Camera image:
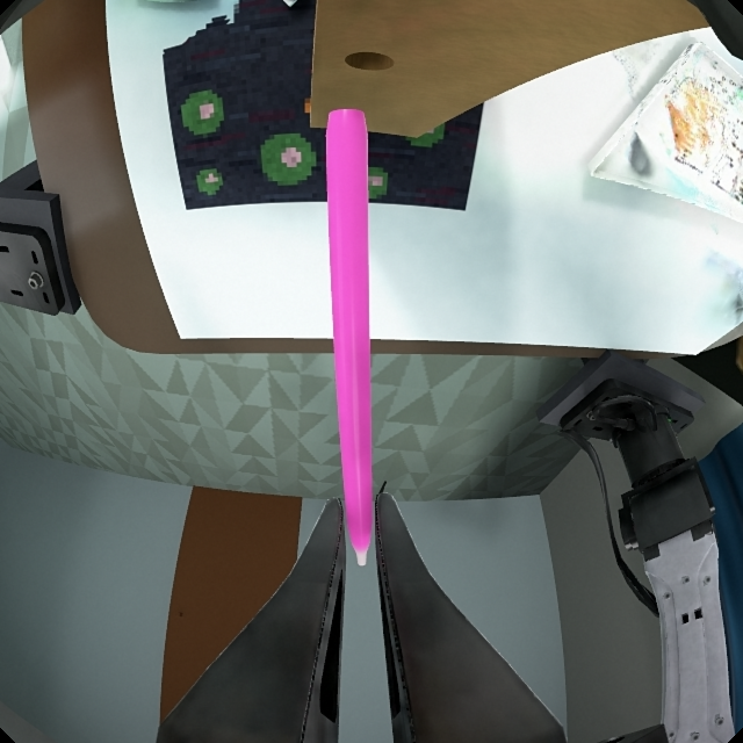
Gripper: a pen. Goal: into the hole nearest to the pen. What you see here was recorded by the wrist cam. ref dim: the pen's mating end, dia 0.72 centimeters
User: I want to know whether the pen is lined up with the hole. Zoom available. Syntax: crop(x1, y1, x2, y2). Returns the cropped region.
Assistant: crop(220, 0, 520, 300)
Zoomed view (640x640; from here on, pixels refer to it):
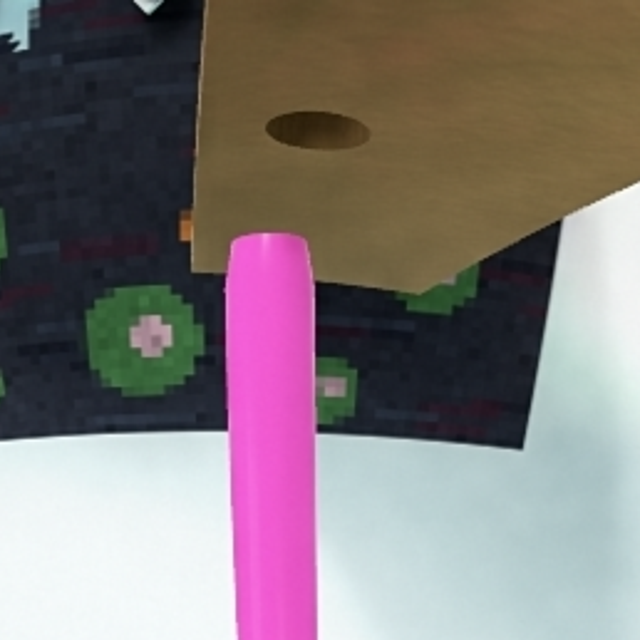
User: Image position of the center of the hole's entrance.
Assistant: (318, 131)
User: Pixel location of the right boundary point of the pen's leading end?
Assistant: (308, 241)
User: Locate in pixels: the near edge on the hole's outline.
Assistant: (321, 111)
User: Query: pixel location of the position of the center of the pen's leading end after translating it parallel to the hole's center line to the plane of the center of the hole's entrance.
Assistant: (280, 128)
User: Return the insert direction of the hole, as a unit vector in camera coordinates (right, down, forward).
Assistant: [0.08, -0.90, -0.43]
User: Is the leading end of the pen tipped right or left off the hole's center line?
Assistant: left
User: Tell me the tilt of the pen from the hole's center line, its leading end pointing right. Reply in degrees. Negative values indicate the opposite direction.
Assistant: -5
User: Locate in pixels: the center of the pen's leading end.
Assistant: (269, 242)
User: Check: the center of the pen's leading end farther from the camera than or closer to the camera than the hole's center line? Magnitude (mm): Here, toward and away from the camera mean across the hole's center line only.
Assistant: 0 mm
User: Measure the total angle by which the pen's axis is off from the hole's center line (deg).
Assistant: 5 deg
